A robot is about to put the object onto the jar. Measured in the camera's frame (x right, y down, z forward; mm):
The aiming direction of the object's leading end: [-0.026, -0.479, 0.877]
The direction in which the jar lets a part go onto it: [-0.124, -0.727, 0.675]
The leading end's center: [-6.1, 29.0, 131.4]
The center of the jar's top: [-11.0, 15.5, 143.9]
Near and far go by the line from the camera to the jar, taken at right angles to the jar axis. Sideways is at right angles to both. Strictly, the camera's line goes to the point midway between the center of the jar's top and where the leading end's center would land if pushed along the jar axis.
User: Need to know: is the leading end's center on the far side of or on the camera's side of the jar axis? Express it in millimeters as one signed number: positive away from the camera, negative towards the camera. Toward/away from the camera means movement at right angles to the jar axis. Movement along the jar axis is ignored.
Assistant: 0

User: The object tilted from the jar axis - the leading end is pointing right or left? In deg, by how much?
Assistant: 5° right

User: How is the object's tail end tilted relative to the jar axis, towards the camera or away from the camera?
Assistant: Towards

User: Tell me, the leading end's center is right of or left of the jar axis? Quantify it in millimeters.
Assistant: 3 mm right
